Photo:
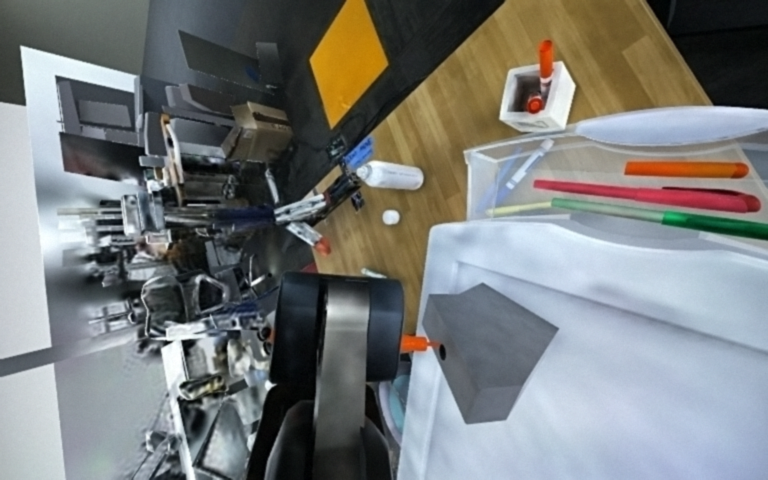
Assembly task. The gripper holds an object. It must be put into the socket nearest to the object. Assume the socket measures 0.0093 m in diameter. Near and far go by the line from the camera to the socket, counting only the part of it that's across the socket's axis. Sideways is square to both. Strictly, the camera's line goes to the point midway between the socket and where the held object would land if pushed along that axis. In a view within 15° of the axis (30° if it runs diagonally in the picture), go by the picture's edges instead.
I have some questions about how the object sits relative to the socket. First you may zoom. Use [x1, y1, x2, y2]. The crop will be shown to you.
[390, 290, 490, 390]
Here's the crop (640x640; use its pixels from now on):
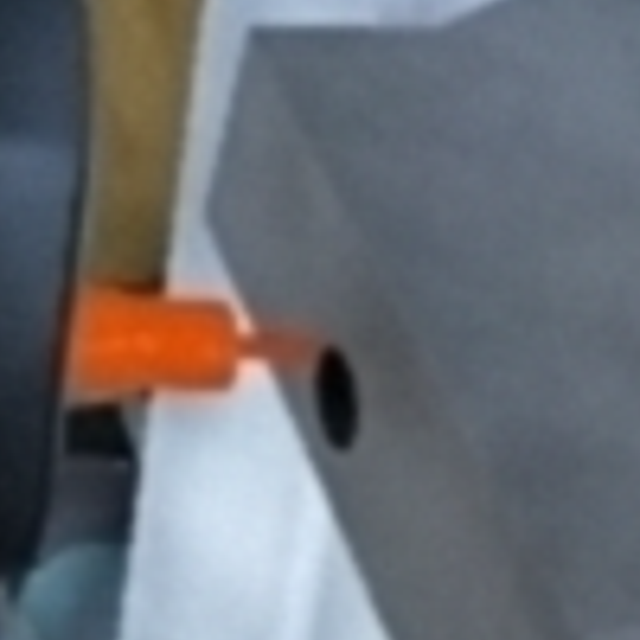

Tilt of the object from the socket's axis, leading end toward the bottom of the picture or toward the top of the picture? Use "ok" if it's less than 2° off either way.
Down

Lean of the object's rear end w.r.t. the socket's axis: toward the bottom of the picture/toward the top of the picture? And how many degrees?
5° up

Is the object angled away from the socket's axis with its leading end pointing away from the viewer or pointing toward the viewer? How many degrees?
1° toward

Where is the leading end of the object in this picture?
(319, 351)

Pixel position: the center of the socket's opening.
(336, 398)

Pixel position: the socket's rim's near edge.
(357, 398)

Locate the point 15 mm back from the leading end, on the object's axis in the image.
(169, 343)

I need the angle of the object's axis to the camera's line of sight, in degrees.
68

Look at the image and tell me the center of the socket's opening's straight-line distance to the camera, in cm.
18.4 cm

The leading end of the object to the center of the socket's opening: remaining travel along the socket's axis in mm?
1.2 mm

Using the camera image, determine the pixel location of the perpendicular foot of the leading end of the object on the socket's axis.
(324, 399)

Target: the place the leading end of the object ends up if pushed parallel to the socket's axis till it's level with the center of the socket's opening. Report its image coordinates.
(331, 351)
